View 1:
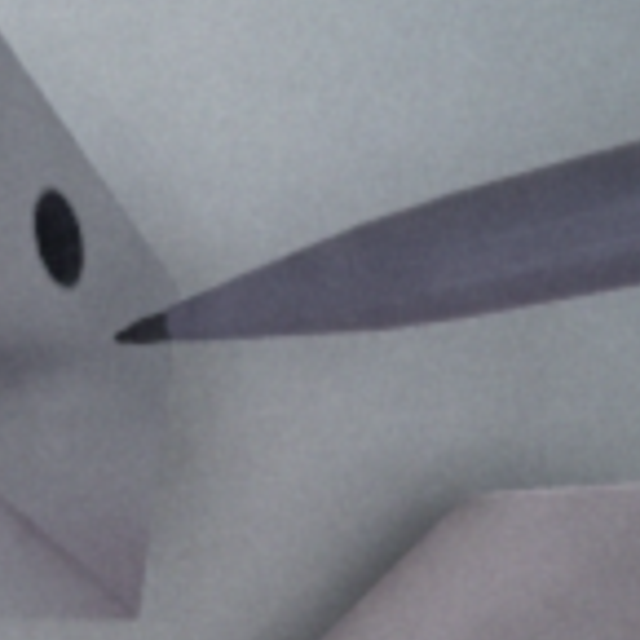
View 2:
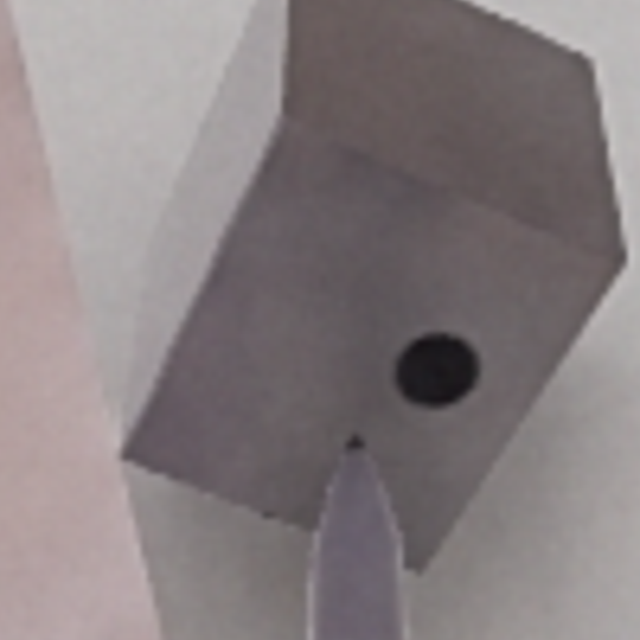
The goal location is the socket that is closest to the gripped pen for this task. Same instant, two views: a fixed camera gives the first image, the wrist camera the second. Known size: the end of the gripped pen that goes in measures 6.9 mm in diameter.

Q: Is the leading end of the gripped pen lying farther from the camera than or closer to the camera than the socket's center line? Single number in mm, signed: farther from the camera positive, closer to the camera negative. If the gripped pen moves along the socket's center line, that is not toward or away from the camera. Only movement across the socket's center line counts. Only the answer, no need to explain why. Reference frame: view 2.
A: +6

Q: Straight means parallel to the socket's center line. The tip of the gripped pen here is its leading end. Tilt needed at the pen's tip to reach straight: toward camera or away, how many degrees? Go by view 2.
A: Toward, 5.1°

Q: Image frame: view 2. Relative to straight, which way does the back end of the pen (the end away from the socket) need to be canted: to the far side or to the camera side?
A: Far side
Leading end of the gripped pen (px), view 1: [116, 338]
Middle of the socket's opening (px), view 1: [59, 238]
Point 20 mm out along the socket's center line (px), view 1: [347, 151]
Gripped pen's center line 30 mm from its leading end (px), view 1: [593, 225]
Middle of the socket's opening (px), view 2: [436, 371]
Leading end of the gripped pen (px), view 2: [355, 437]
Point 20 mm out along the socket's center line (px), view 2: [442, 497]
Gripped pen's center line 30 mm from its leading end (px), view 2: [356, 610]
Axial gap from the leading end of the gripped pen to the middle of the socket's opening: 1 mm
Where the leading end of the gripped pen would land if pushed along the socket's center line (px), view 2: [355, 430]
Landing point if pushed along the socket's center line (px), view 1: [102, 341]
